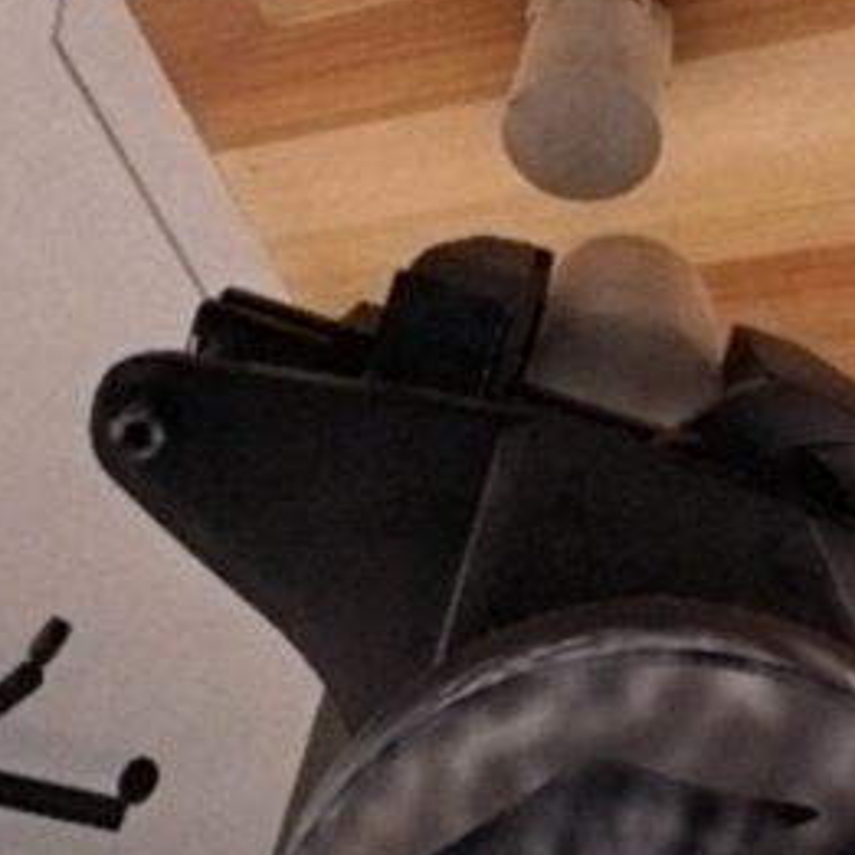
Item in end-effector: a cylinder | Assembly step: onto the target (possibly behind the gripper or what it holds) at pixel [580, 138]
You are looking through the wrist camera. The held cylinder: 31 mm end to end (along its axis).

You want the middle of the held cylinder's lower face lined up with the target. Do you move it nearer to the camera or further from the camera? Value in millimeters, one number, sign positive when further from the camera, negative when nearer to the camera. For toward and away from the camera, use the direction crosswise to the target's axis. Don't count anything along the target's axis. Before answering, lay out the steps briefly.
Leading end at (625, 314), target at (580, 138)
Gap along the axis ≈ 22.5 mm
Pushed straight on, it lands at (633, 226)
Its miss has a component of 79.1 px further from the camera
Scale that way ≈ 4.41 px/mm
Offset = 79.1 / 4.41 = 17.9 mm
Final answer: -17.9

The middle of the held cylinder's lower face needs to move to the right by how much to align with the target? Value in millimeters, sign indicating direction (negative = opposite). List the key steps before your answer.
Leading end at (625, 314), target at (580, 138)
Gap along the axis ≈ 22.5 mm
Pushed straight on, it lands at (633, 226)
Its miss has a component of 64.0 px to the right
Scale that way ≈ 5.56 px/mm
Offset = 64.0 / 5.56 = 11.5 mm
Final answer: -11.5

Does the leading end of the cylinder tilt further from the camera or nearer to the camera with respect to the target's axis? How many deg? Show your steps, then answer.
Leading end at (625, 314)
20 mm back along its center line: (620, 375)
If it were straight, that would be at (616, 412)
The difference has a component of 31.4 px nearer to the camera
At about 4.72 px/mm, that's 31.4 / 4.72 = 6.7 mm
Its back end leans asin(6.7 / 20) = 20° that way, so its leading end points further from the camera
Final answer: 20° further
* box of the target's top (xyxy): [501, 69, 662, 202]
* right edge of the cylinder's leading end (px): (712, 328)
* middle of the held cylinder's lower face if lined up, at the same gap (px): (565, 220)
